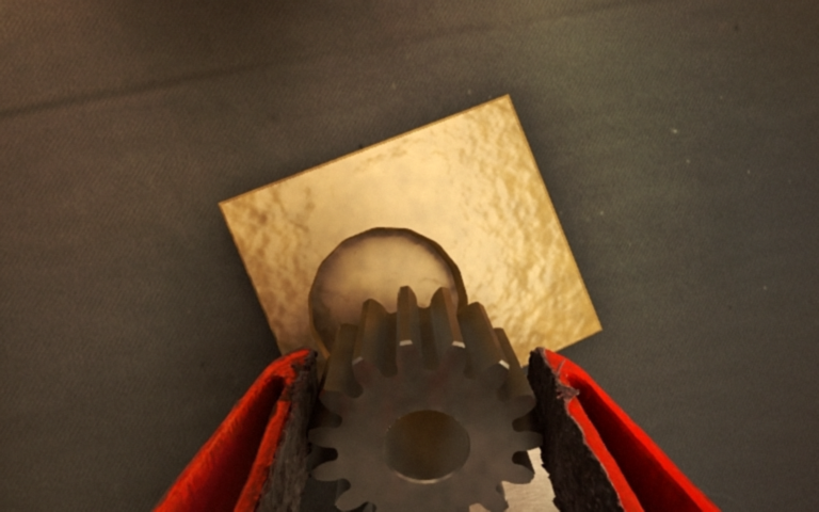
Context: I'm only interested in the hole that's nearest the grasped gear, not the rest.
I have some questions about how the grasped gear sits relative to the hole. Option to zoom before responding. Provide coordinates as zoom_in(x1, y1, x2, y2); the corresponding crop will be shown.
zoom_in(200, 32, 680, 512)
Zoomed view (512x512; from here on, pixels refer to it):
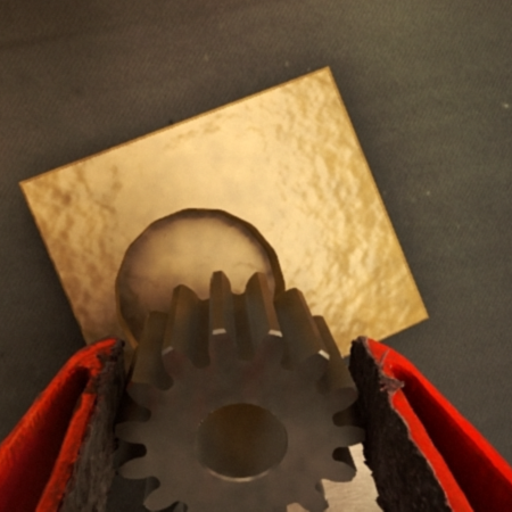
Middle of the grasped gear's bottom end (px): (234, 360)
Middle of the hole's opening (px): (201, 293)
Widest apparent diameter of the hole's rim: 172 px
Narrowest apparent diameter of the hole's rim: 169 px
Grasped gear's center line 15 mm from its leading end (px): (237, 404)
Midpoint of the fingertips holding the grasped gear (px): (235, 381)
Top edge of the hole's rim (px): (201, 207)
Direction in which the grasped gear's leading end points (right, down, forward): [-0.02, -0.30, 0.95]
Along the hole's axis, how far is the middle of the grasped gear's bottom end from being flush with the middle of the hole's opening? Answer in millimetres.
Unclear from nearly end-on: roughly 15 to 28 mm. A look from the side would settle it.
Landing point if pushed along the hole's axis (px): (221, 342)
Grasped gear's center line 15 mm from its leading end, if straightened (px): (247, 379)
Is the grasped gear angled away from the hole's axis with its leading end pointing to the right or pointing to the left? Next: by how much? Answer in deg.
Right, 6°
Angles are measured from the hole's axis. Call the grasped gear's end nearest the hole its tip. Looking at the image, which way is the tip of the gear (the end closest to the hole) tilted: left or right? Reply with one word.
right
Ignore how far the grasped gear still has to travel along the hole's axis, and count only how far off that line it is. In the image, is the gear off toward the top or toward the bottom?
Bottom
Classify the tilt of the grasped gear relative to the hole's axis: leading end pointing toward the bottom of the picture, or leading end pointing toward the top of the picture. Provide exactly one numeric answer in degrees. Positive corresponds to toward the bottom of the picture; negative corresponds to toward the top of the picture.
-19
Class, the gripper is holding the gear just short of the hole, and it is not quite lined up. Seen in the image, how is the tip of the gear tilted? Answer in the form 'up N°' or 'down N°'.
up 19°
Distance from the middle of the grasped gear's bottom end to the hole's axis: 13.8 mm
